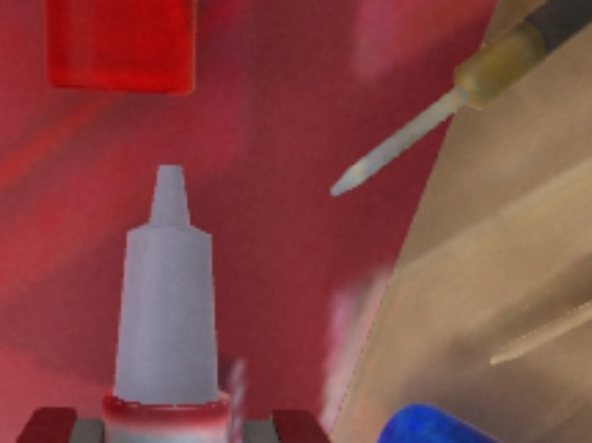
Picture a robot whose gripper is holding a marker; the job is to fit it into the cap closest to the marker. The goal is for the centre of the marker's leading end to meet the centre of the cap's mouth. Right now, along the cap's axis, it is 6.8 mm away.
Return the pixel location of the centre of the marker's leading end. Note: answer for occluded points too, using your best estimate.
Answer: [170, 165]

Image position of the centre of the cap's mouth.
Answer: [120, 91]

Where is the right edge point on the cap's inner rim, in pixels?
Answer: [183, 94]

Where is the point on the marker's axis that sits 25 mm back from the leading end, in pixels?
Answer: [164, 399]

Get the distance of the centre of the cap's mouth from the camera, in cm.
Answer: 9.8 cm

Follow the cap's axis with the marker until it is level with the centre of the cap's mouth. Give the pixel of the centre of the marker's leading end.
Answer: [172, 95]

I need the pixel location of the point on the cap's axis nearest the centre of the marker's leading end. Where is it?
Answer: [120, 156]

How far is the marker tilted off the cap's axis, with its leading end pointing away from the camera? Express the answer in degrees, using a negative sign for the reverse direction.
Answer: 9

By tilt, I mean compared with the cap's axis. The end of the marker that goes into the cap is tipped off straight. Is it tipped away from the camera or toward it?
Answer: away

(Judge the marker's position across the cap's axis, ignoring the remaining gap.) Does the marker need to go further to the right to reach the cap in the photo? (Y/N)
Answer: N

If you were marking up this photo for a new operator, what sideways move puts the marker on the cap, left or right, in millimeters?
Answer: Left, 5 mm
